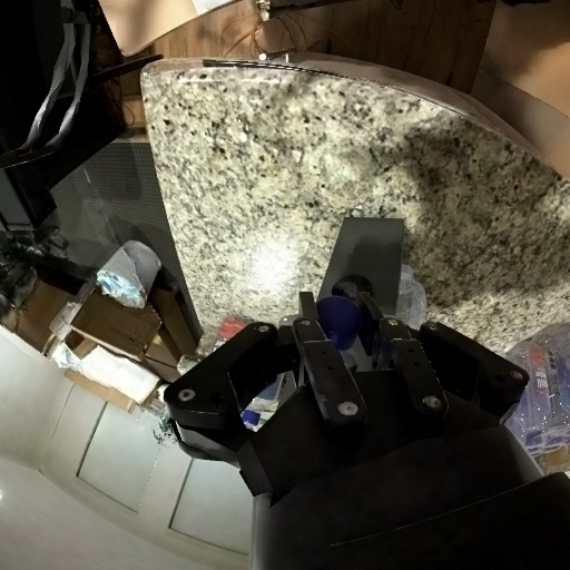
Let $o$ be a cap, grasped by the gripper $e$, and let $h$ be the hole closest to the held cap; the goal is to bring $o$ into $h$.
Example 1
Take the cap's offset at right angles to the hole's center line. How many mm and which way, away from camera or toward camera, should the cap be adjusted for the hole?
4 mm toward the camera.
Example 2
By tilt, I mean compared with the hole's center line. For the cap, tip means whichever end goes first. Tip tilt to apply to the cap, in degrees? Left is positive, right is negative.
-18°
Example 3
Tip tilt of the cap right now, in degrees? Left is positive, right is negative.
+18°
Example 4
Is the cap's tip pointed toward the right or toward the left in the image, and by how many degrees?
Toward the left, 18°
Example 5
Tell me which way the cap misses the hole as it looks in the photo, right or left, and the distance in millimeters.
Right, 5 millimeters
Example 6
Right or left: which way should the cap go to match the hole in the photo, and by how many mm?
Left, 5 mm
